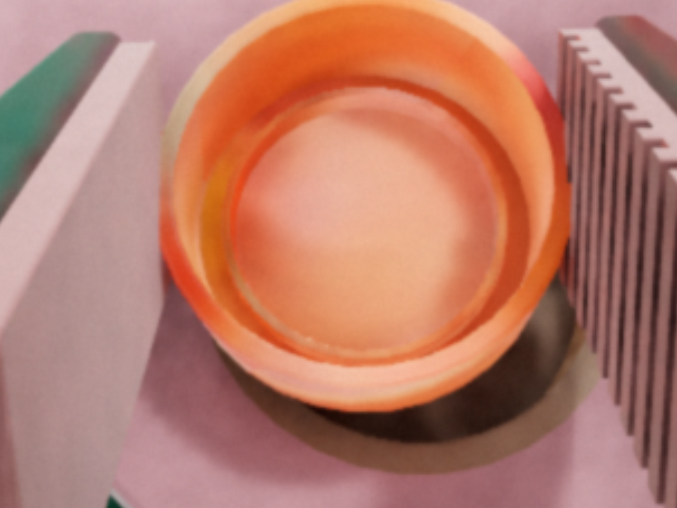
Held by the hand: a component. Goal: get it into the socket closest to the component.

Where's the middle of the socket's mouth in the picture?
(414, 254)
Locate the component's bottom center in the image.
(364, 232)
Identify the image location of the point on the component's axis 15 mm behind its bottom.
(369, 172)
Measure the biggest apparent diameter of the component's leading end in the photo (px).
366 px
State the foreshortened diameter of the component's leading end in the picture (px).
347 px
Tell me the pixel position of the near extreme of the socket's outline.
(359, 434)
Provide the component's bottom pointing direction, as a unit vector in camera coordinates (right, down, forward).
[0.00, 0.30, 0.95]
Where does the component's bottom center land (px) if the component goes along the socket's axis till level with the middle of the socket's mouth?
(361, 243)
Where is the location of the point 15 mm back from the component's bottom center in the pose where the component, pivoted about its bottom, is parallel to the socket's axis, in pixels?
(379, 169)
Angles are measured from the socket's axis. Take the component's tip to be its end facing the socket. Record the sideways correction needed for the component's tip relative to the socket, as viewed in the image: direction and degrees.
Left, 3°
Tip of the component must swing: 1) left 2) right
1
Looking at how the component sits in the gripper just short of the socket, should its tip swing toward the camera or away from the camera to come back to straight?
Its tip should swing 2° toward the camera.
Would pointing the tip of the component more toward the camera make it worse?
No
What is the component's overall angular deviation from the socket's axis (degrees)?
3°
